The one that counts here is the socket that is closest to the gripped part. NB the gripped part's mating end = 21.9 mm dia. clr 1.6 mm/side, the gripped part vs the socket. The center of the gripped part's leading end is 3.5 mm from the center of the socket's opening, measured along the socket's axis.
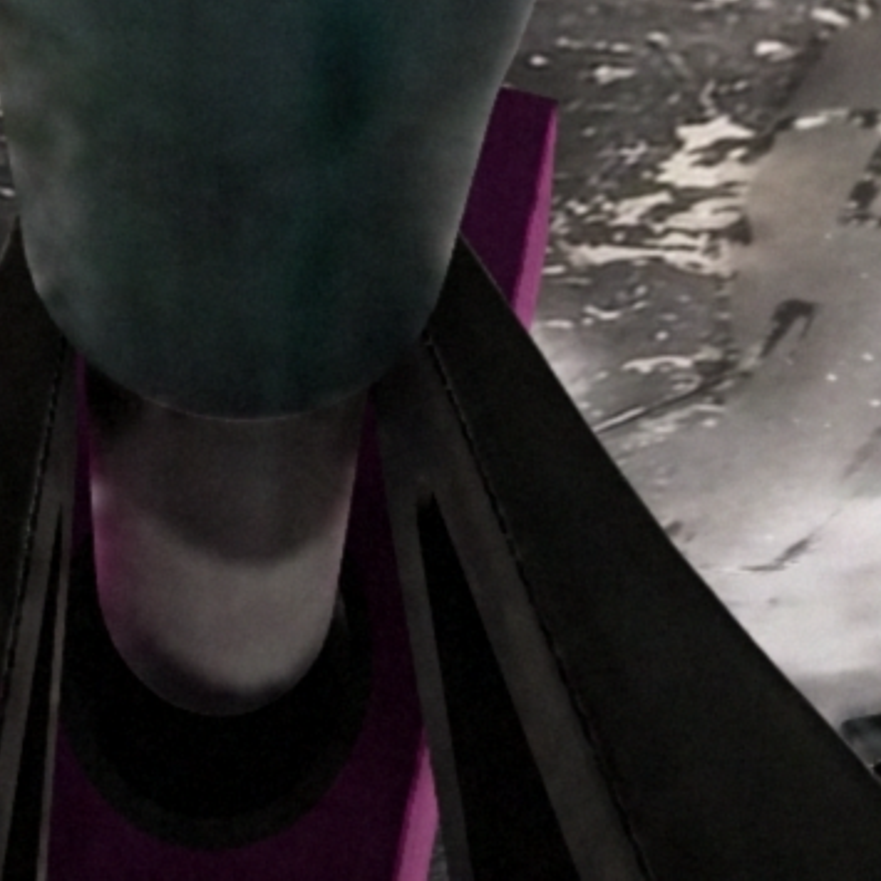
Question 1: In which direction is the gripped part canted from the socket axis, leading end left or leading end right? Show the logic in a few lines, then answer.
Leading end at [215, 566]
50 mm back along its center line: [228, 222]
If it were straight, that would be at [155, 202]
The difference has a component of 67.5 px right
At about 14.02 px/mm, that's 67.5 / 14.02 = 4.8 mm
Its rear end leans asin(4.8 / 50) = 6° that way, so its leading end points left
=> Left
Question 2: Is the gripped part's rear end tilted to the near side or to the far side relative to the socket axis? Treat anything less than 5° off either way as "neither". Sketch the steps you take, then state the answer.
If it were straight, the gripped part would be seen about 25° from end-on
It's seen about 23° from end-on
Its rear end leans 25 - 23 = 2° to the near side, so its leading end points to the far side
=> neither
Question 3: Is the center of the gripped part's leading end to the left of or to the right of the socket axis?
Right
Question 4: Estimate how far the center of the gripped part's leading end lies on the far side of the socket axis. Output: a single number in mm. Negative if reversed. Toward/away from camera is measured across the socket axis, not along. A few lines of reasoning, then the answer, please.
Leading end at [215, 566], socket at [209, 632]
Gap along the axis ≈ 3.5 mm
Pushed straight in, it lands at [218, 585]
Its miss has a component of 43.6 px to the far side
Scale that way ≈ 12.71 px/mm
Offset = 43.6 / 12.71 = 3.4 mm
=> 3.4
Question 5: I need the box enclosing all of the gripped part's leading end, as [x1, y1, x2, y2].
[96, 440, 334, 717]
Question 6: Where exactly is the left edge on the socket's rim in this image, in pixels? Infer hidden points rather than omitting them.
[73, 665]
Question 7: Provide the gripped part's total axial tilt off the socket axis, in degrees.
6
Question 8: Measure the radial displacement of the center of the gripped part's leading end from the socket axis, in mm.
3.8
